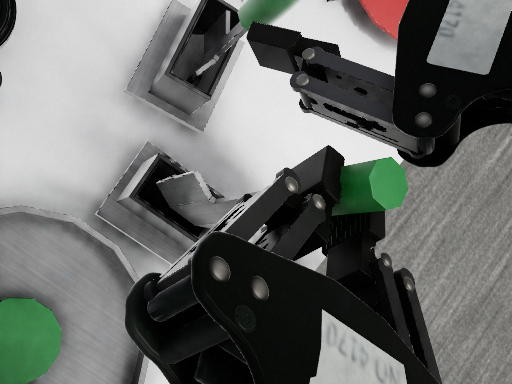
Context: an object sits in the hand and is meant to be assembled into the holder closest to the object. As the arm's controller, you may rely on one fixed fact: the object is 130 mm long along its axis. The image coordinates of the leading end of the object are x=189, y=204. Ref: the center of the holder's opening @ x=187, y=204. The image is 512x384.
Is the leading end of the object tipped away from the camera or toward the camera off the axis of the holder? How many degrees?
toward, 10 degrees
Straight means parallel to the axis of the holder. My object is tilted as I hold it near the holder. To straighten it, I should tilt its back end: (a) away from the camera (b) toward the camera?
b
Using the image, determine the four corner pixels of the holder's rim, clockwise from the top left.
x=160, y=159, x=236, y=213, x=213, y=249, x=135, y=195
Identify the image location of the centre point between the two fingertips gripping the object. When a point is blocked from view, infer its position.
x=334, y=184
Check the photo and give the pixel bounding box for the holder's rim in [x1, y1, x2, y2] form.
[135, 159, 236, 249]
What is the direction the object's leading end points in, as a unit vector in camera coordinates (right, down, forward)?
[-0.53, 0.10, 0.84]
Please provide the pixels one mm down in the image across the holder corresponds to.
2.1
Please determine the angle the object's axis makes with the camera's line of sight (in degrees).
26 degrees
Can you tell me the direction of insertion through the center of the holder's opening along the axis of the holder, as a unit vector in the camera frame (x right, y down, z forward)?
[-0.38, 0.08, 0.92]
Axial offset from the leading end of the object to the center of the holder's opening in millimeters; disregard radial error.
2.8 mm
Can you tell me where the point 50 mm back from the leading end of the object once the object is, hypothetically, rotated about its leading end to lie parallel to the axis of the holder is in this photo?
x=225, y=197
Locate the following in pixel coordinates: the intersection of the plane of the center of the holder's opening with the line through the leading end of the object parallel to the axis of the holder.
x=187, y=204
